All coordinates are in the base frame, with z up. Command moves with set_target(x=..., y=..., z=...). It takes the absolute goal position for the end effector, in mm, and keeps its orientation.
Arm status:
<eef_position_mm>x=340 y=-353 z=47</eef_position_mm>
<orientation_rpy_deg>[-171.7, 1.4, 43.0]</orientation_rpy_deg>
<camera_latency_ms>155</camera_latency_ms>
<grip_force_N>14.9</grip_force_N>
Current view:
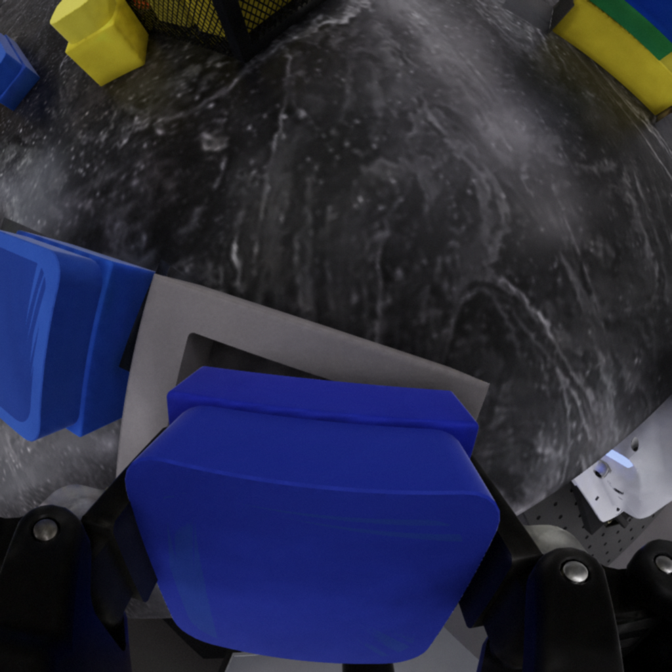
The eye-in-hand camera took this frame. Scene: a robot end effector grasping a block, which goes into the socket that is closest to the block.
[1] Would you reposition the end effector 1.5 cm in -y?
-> set_target(x=340, y=-368, z=47)
